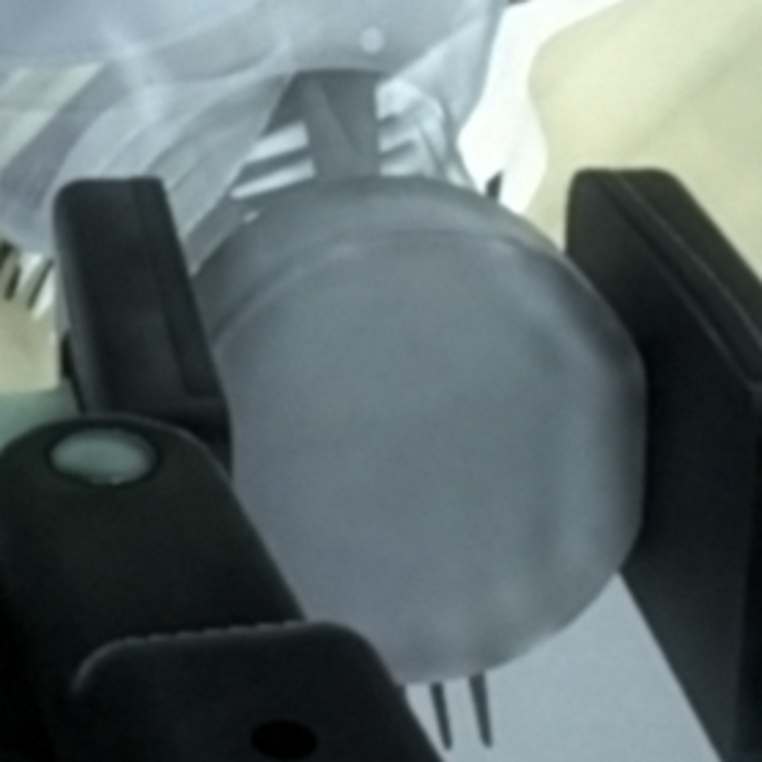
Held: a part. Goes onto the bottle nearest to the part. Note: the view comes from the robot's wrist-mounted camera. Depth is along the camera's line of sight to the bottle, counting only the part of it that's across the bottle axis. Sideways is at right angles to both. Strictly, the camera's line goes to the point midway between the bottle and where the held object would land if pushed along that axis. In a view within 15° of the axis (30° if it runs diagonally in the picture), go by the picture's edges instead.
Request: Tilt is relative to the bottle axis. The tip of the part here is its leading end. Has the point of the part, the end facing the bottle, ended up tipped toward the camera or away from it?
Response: Away from it
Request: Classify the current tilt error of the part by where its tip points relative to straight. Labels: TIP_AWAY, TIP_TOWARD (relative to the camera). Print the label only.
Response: TIP_AWAY
